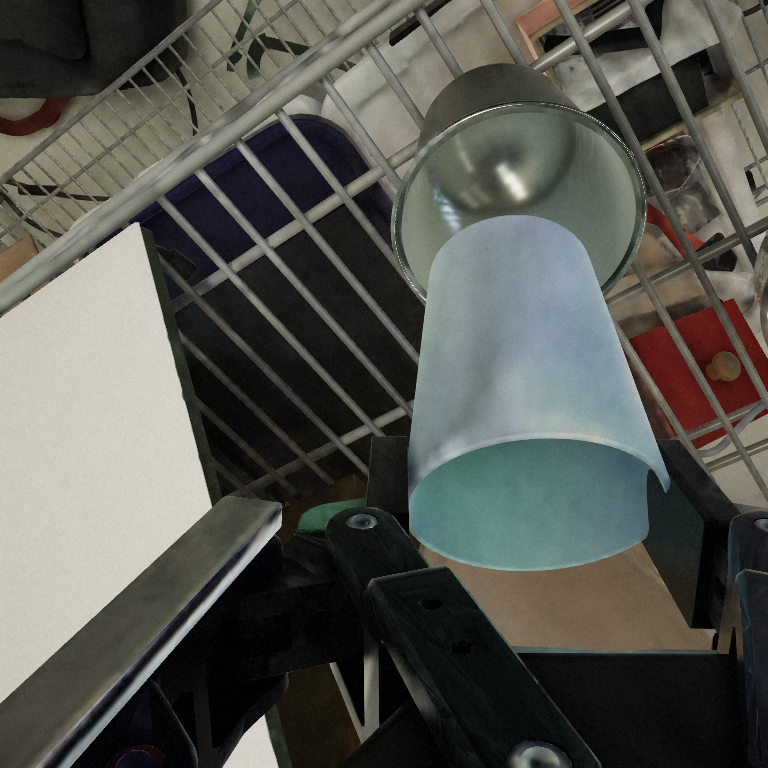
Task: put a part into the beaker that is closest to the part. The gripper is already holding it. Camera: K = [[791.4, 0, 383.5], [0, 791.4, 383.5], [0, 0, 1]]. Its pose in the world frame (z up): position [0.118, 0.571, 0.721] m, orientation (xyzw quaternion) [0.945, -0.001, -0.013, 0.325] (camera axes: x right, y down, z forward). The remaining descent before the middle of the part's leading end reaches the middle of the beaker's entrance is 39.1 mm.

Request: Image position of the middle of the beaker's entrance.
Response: [517, 229]

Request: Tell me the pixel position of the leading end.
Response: [508, 274]

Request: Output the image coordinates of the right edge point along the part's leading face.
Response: [589, 259]

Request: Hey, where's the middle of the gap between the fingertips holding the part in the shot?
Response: [519, 475]

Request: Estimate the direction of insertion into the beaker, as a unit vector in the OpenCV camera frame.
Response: [0.02, -0.62, 0.79]

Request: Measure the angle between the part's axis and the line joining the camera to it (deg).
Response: 43.6

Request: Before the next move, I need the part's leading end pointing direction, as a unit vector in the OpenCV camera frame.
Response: [0.02, -0.78, 0.63]

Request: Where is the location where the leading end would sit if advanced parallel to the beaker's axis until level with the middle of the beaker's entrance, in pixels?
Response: [495, 206]

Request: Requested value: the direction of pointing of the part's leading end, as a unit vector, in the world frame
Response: [0.00, 0.22, -0.97]

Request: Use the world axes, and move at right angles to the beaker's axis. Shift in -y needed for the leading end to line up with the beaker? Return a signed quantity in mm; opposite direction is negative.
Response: +7.3

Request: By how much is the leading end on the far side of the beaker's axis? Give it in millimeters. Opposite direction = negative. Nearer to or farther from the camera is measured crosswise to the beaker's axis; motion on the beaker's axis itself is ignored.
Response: -9.0

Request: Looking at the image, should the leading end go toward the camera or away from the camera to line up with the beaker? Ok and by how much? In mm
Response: 9.0 mm away

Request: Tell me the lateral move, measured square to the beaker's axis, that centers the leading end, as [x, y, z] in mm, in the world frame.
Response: [7.1, -7.3, 0.0]

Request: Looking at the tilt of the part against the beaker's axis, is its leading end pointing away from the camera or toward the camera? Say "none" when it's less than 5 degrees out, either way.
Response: toward

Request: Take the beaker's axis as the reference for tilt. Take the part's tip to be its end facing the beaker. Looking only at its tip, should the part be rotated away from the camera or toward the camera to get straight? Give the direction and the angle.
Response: Away from the camera, 12.5°

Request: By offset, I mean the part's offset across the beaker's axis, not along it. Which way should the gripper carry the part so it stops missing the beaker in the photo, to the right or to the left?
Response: It should carry it to the right.

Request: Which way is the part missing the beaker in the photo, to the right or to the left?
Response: It's missing it to the left.
